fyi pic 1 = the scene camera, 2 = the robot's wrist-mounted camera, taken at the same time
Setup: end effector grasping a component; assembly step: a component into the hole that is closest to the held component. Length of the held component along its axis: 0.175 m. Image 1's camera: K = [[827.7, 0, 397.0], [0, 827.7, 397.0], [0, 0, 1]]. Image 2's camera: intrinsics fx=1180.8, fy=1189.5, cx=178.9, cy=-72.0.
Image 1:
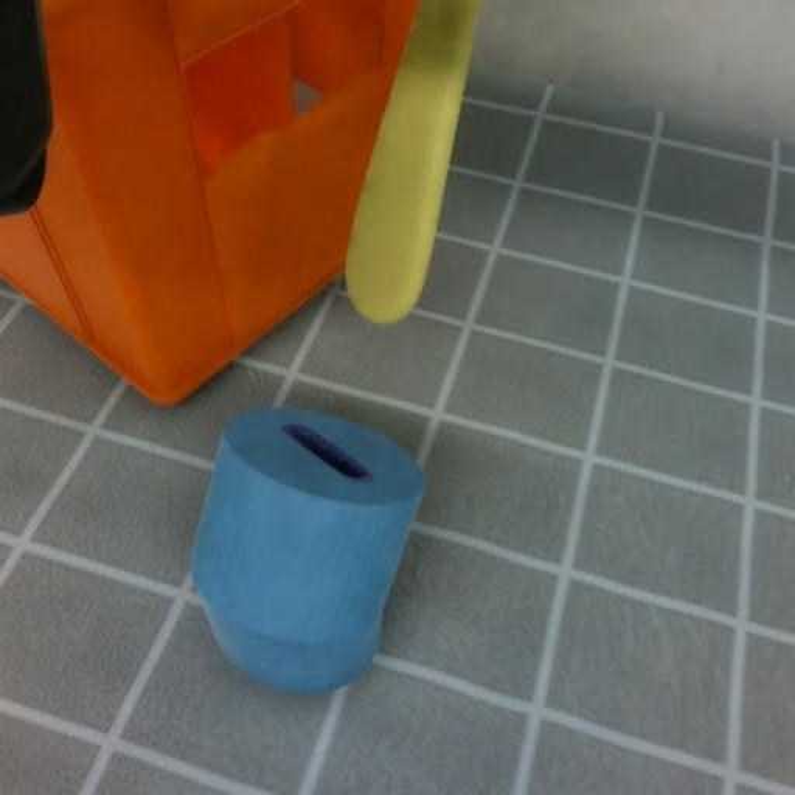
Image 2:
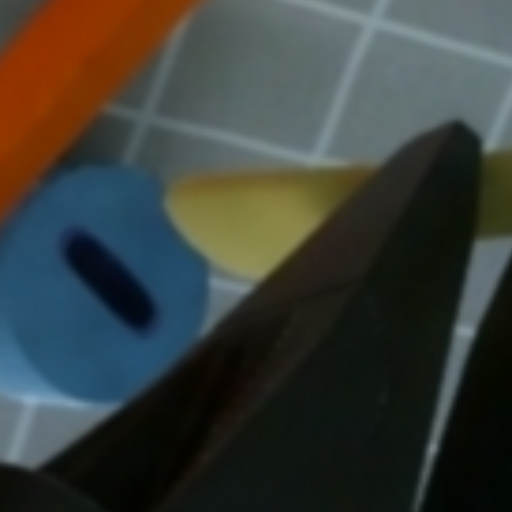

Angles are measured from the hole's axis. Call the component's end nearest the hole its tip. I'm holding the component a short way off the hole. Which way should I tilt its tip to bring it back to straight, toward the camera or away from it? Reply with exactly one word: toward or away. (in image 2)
toward

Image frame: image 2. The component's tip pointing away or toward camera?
away

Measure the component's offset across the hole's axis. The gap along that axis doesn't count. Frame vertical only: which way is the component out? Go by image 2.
Toward the top

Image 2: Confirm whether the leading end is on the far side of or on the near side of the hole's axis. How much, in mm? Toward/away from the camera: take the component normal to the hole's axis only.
2.2 mm to the far side

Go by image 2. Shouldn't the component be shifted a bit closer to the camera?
Yes
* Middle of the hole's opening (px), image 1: (327, 451)
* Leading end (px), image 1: (372, 320)
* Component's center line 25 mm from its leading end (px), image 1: (399, 209)
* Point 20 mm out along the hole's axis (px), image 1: (351, 370)
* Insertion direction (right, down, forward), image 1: [-0.29, 0.90, 0.31]
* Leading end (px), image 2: (189, 231)
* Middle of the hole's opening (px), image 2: (111, 281)
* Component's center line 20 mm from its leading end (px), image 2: (242, 223)
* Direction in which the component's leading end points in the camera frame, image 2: [-0.44, 0.28, 0.86]
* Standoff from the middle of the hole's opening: 30.2 mm
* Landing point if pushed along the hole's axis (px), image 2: (116, 245)
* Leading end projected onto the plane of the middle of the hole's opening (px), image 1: (335, 441)
